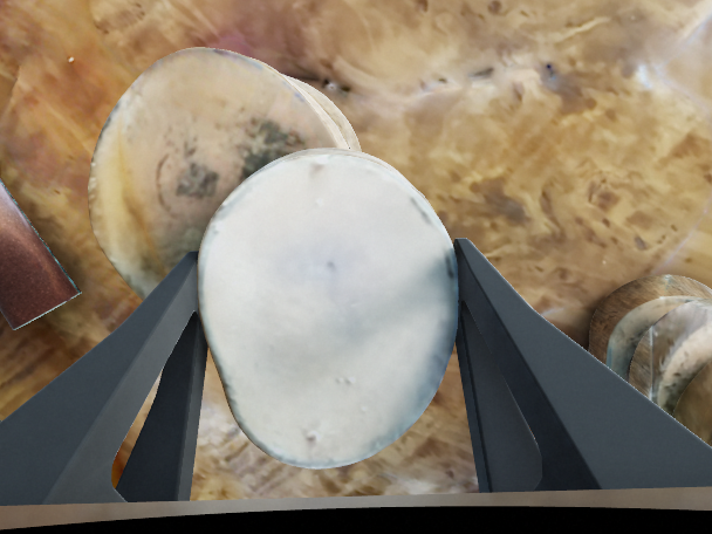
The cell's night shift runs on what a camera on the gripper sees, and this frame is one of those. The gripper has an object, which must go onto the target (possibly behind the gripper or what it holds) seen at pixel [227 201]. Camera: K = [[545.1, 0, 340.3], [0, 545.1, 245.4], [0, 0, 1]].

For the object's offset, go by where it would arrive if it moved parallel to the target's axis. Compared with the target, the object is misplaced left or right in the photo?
Right

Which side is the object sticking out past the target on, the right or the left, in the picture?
right

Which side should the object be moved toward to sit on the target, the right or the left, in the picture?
left

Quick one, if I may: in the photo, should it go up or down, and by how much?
Up, 23.5 mm

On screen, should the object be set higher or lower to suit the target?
higher

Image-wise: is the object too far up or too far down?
Too far down

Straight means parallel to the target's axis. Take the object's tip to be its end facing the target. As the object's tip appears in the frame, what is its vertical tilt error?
Tip tilted down

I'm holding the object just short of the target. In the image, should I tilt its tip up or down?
Up

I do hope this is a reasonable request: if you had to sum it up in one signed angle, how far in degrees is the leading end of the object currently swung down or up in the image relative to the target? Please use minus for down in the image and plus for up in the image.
-3°
